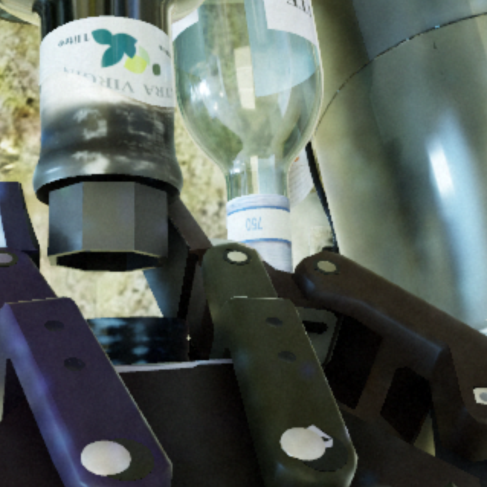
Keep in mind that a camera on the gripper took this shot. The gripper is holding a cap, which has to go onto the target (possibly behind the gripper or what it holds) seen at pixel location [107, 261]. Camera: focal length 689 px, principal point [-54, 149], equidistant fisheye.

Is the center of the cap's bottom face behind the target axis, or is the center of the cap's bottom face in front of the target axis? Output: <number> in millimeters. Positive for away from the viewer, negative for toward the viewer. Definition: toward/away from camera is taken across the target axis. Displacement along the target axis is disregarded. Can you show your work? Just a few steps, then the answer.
Leading end at [108, 326], target at [107, 261]
Gap along the axis ≈ 14.5 mm
Pushed straight on, it lands at [110, 257]
Its miss has a component of 4.8 px toward the viewer
Scale that way ≈ 0.91 px/mm
Offset = 4.8 / 0.91 = 5.3 mm
Answer: -5.3

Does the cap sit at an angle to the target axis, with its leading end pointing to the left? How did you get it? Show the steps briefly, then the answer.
Leading end at [108, 326]
10 mm back along its center line: [109, 375]
If it were straight, that would be at [106, 375]
The difference has a component of 3.0 px to the right
At about 4.97 px/mm, that's 3.0 / 4.97 = 0.6 mm
Its tail end leans asin(0.6 / 10) = 3° that way, so its leading end points to the left
Answer: Yes
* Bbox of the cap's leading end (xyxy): [29, 316, 187, 335]
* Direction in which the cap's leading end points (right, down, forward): [0.02, -0.93, 0.36]
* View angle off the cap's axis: 84°
